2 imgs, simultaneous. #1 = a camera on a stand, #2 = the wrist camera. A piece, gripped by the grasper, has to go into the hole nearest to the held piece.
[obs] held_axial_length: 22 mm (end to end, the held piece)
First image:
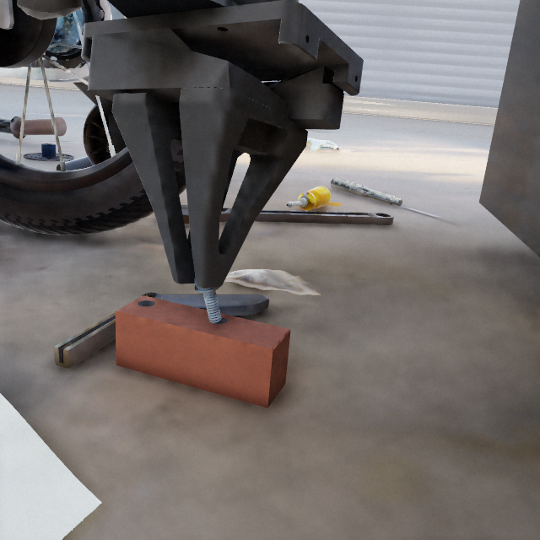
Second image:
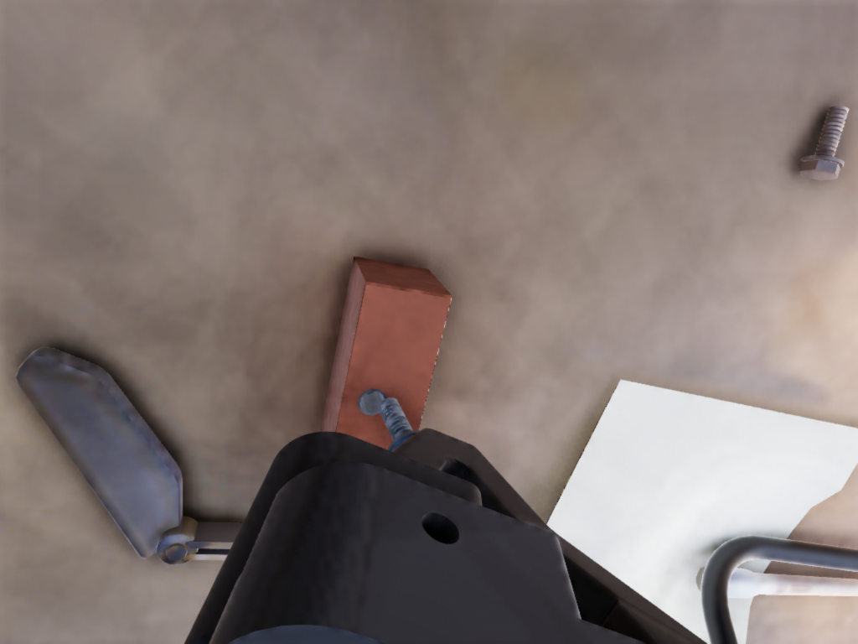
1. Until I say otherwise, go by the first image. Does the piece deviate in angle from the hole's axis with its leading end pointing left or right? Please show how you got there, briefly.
Leading end at [215, 319]
10 mm back along its center line: [211, 300]
If it were straight, that would be at [216, 299]
The difference has a component of 5.0 px left
At about 2.24 px/mm, that's 5.0 / 2.24 = 2.2 mm
Its tail end leans asin(2.2 / 10) = 13° that way, so its leading end points right
Final answer: Right

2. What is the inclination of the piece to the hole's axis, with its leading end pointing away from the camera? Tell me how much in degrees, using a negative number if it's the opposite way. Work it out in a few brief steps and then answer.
Leading end at [215, 319]
10 mm back along its center line: [211, 300]
If it were straight, that would be at [216, 299]
The difference has a component of 0.8 px toward the camera
At about 0.84 px/mm, that's 0.8 / 0.84 = 1.0 mm
Its tail end leans asin(1.0 / 10) = 6° that way, so its leading end points away from the camera
Final answer: 6

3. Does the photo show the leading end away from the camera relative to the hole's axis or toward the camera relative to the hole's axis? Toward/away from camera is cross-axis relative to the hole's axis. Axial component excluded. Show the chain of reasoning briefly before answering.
The first image: leading end at [215, 319], hole at [218, 320]
The second image: leading end at [388, 405], hole at [372, 402]
Let g be the gap along the axis, d the offset away from the first image's camera, and s the offset to the right in the first image
s ≈ -1.4 mm
In the first image it looks 0.3 mm out along the axis: 0.91 g + 0.41 d = 0.3
In the second image it looks 3.8 mm across the axis (right is positive): -1.0 d + 0.01 s = 3.8
Solving: g = 2.0 mm, d = -3.8 mm
Final answer: Toward
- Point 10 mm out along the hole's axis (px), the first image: [219, 300]
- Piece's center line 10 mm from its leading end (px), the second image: [400, 430]
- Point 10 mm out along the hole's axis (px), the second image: [377, 420]
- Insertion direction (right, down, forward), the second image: [-0.23, -0.34, 0.91]
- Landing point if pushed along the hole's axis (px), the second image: [387, 402]
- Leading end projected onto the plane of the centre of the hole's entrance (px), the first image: [215, 323]

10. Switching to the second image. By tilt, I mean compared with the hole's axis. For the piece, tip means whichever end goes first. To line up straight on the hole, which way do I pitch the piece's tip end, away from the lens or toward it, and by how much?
Away from the lens, 13°

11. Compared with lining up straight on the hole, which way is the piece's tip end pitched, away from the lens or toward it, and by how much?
Toward the lens, 13°
